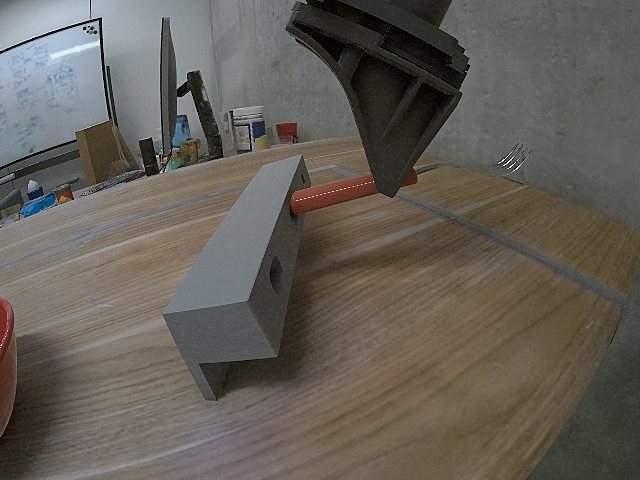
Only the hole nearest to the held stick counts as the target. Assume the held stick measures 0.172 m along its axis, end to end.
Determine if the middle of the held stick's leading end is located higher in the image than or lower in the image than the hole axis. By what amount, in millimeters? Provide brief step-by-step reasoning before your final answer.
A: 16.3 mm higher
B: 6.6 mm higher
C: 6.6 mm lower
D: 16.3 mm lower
Leading end at [292, 204], hole at [293, 213]
Gap along the axis ≈ 0.5 mm
Pushed straight in, it lands at [291, 204]
Its miss has a component of 9.5 px toward the top of the picture
Scale that way ≈ 1.44 px/mm
Offset = 9.5 / 1.44 = 6.6 mm
Answer: B
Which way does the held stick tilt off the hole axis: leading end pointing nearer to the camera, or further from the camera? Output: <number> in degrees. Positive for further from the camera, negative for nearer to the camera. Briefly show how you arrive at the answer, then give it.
If it were straight, the held stick would be seen about 77° from end-on
It's seen about 77° from end-on
Its tail end leans 77 - 77 = 0°
Answer: 0
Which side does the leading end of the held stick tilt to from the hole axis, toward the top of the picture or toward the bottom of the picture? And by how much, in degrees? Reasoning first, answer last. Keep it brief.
Leading end at [292, 204]
50 mm back along its center line: [363, 187]
If it were straight, that would be at [363, 186]
The difference has a component of 0.3 px toward the bottom of the picture
At about 1.49 px/mm, that's 0.3 / 1.49 = 0.2 mm
Its tail end leans asin(0.2 / 50) = 0° that way
Answer: 0°
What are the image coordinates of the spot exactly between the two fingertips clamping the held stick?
[382, 190]
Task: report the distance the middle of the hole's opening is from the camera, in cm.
21.7 cm
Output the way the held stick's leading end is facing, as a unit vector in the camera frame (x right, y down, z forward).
[-0.96, 0.21, 0.17]
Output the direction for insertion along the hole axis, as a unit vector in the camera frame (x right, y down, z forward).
[-0.96, 0.22, 0.17]
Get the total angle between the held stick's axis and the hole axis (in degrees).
0
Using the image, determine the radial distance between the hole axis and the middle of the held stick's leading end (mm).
6.6
